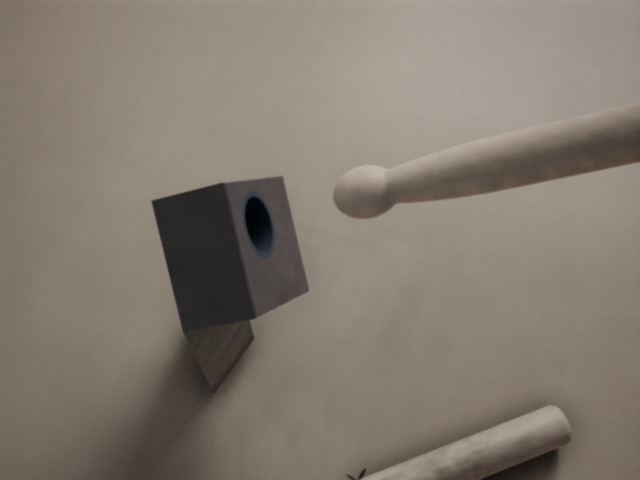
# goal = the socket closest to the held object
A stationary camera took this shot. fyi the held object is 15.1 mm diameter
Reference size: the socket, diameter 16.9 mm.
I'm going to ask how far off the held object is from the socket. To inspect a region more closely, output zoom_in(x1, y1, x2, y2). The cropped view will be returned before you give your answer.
zoom_in(150, 90, 470, 410)
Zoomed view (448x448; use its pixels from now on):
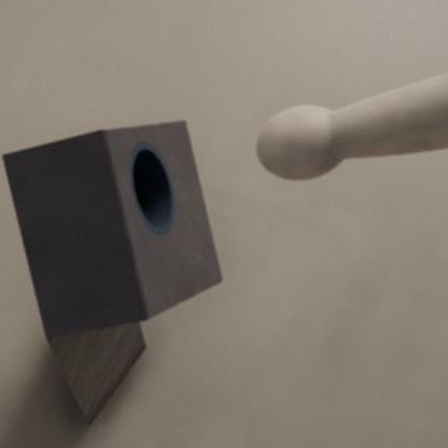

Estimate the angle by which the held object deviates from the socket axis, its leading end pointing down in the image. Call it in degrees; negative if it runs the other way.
-1

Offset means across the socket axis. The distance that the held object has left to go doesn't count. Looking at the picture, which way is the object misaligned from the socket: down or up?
Up

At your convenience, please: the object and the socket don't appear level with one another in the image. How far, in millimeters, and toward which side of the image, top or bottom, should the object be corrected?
Toward the bottom, 2.3 mm

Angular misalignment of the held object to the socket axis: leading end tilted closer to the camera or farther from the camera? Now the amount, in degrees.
1° closer

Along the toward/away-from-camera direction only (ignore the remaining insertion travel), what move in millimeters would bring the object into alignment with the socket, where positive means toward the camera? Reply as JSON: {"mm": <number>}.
{"mm": 4.7}
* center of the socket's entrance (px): (152, 188)
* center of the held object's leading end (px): (258, 153)
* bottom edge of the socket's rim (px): (162, 227)
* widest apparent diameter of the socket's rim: 80 px
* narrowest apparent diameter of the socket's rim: 35 px
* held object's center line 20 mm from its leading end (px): (350, 132)
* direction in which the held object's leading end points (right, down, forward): [-0.92, 0.18, 0.35]
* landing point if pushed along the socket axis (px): (159, 175)
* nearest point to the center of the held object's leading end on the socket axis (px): (253, 165)
